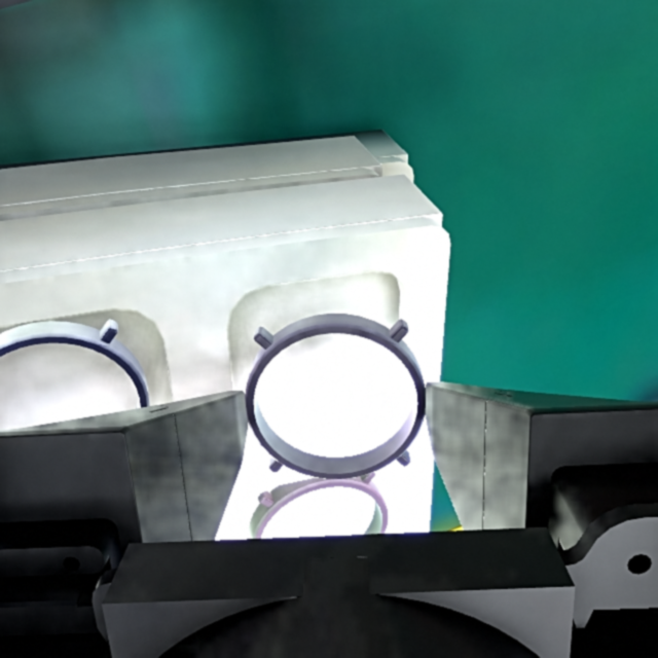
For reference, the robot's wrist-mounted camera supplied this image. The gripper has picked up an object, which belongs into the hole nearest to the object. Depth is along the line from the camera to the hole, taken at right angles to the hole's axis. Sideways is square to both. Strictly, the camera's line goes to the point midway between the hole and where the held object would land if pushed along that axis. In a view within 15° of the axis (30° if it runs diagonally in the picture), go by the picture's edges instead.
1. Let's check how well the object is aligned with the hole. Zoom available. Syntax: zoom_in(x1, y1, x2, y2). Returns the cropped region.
zoom_in(150, 230, 470, 550)
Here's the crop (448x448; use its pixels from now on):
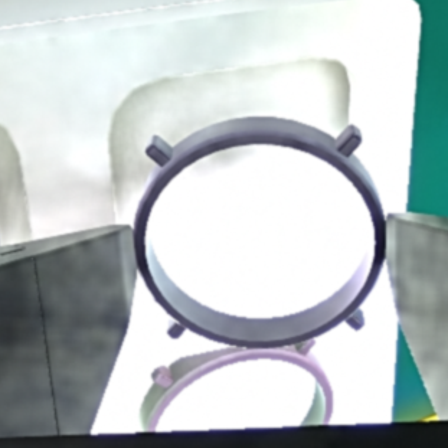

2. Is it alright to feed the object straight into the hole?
No. Tilt the object's back end 13° right and 12° away from the camera, pivoting on its leading end. Then guide it straight in.
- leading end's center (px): [259, 226]
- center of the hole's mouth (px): [239, 184]
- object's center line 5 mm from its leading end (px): [259, 240]
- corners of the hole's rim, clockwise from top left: [100, 84], [366, 47], [353, 264], [122, 309]
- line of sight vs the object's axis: 31°
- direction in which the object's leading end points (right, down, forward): [0.01, -0.43, 0.90]
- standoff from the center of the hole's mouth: 13.4 mm
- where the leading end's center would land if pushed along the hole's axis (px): [240, 188]
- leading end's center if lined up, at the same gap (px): [259, 223]
